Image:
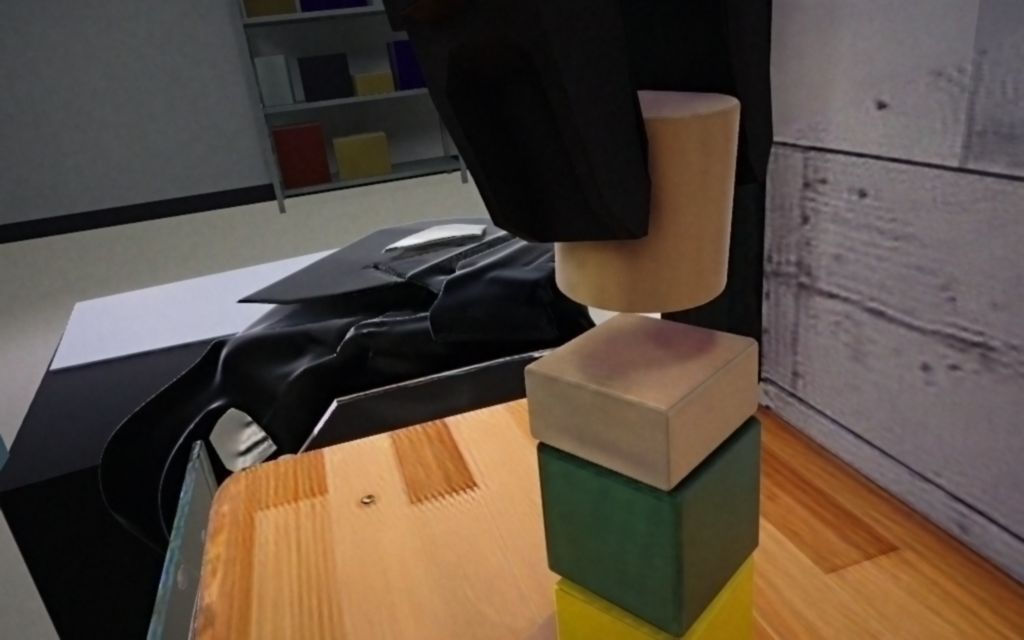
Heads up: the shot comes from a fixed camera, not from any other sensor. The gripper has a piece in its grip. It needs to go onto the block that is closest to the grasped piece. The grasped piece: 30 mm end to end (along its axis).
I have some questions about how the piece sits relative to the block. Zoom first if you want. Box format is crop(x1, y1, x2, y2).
crop(430, 0, 870, 440)
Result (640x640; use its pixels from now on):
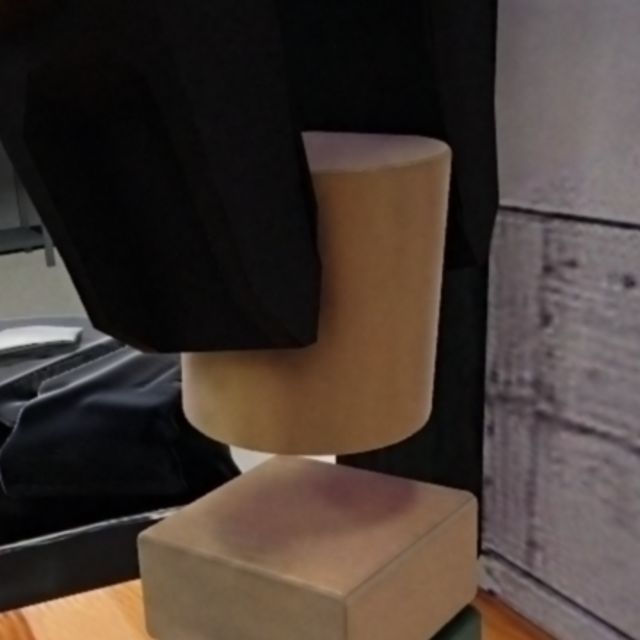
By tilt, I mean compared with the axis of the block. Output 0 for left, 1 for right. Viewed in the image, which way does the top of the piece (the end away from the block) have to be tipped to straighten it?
0
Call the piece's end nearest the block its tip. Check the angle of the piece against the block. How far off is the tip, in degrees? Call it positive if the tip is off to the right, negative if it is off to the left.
-3°
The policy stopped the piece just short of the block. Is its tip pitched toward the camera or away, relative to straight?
Its tip is pitched away from the camera.
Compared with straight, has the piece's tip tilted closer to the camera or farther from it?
Farther from the camera.
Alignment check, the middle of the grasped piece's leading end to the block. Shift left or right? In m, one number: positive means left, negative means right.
0.0003
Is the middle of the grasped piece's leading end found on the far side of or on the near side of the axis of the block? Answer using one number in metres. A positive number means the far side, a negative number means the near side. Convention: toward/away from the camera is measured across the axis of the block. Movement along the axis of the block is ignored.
0.0054
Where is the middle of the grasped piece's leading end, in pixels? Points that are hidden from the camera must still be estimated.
(304, 408)
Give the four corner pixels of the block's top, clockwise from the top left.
(131, 531), (277, 449), (481, 491), (346, 597)
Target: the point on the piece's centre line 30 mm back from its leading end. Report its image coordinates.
(310, 148)
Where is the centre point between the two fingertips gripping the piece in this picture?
(324, 305)
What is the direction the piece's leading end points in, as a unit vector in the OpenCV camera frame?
[0.05, 0.91, 0.42]
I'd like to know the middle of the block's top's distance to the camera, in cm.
12.3 cm
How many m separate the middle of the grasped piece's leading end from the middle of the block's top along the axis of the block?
0.0111 m
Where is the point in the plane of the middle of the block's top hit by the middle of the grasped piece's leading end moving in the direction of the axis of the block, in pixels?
(307, 492)
